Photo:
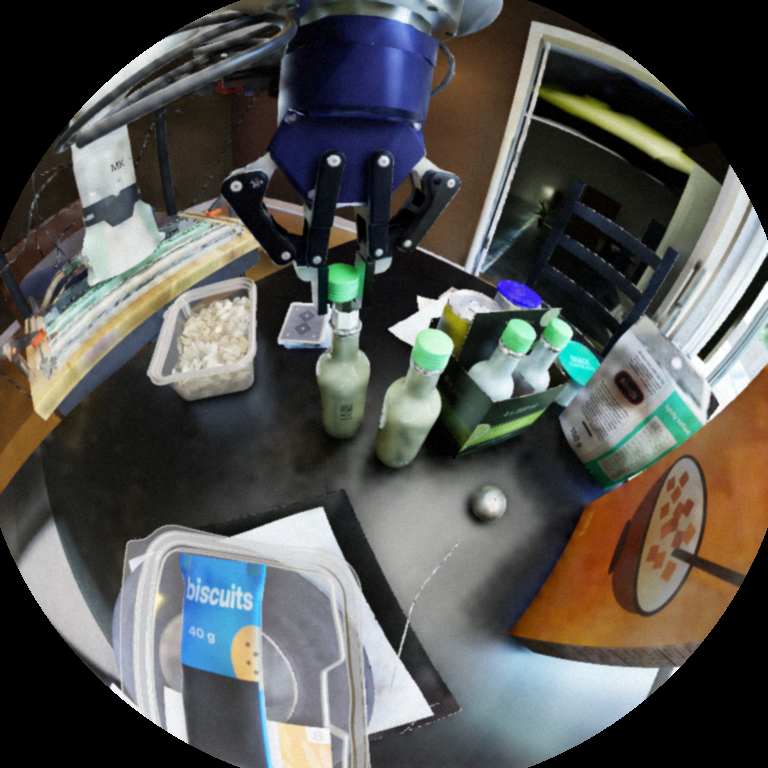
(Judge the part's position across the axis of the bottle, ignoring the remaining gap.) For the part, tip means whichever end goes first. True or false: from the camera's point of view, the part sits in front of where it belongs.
False
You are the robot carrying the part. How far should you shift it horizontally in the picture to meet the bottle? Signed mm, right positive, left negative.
+5.0 mm
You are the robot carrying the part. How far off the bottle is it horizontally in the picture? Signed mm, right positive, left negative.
-5.0 mm
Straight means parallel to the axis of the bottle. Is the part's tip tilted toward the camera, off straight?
No.
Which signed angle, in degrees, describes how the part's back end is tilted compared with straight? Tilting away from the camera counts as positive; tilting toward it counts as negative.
-5°
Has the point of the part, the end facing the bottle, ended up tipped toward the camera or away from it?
Away from it
